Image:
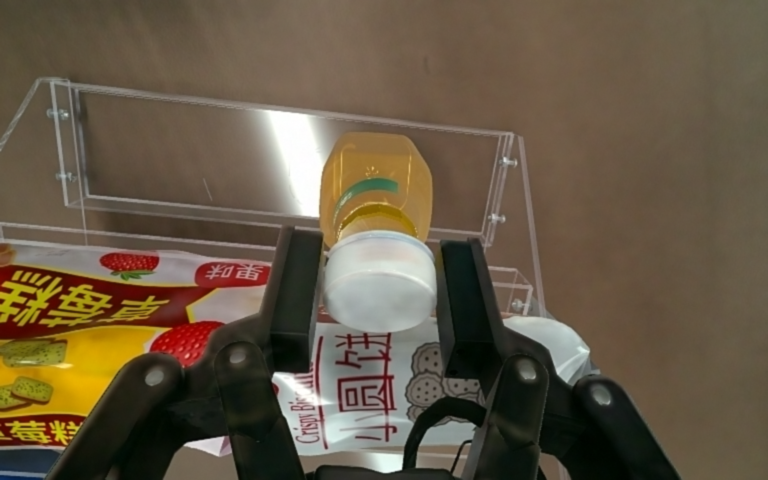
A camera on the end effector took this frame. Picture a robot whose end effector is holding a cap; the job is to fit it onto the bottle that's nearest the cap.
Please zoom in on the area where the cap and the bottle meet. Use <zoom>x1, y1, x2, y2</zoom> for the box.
<zoom>300, 160, 490, 350</zoom>
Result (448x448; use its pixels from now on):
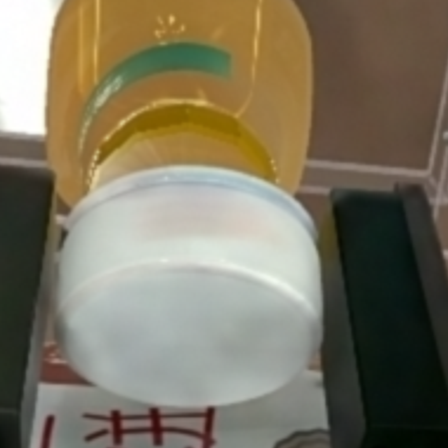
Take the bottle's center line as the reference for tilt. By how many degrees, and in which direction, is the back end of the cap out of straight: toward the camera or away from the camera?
30°, away from the camera
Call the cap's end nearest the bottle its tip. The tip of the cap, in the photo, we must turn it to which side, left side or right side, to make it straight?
left
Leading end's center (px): (189,248)
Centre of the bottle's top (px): (183,220)
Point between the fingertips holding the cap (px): (188,207)
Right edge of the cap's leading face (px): (318,247)
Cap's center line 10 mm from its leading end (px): (188,303)
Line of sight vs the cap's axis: 53 degrees
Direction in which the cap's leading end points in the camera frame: [0.01, -0.76, 0.65]
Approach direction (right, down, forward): [-0.03, -0.33, 0.94]
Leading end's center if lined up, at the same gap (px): (184,249)
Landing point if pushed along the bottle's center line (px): (187,219)
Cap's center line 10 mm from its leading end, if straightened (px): (191,276)
